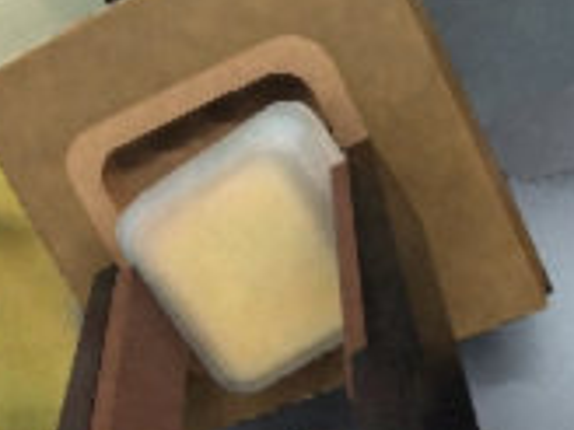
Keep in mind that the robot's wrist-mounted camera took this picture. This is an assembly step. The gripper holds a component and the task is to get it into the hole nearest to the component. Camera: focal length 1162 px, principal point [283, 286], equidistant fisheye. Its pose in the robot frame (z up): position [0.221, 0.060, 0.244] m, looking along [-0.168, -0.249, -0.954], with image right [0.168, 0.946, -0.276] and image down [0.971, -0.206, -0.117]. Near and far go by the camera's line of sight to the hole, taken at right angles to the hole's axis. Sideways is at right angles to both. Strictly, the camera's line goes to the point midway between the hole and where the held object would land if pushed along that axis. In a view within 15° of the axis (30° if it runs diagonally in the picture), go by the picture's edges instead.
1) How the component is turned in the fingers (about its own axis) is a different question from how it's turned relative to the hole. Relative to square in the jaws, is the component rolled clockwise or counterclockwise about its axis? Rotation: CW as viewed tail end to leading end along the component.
counterclockwise
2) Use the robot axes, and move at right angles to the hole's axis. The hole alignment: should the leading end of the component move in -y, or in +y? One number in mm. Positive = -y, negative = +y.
4.2
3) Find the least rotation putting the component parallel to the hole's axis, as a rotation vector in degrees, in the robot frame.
[0, 4, 0]
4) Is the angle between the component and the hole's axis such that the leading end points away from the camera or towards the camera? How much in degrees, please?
away, 4°
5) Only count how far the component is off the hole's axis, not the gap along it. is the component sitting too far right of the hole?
yes
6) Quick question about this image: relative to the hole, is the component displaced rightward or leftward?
It's displaced rightward.
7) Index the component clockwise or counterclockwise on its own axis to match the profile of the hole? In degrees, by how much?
clockwise, 9°
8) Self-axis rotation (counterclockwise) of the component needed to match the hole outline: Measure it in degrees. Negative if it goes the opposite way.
-9
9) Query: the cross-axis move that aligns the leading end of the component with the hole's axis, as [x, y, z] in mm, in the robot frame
[-2.3, -4.2, 1.5]
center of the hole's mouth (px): [245, 216]
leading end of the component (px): [271, 239]
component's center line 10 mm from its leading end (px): [259, 261]
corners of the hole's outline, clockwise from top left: [87, 159], [298, 60], [405, 274], [199, 355]
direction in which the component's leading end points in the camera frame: [0.16, -0.35, 0.92]
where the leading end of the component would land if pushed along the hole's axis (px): [276, 226]
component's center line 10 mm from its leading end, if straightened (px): [260, 266]
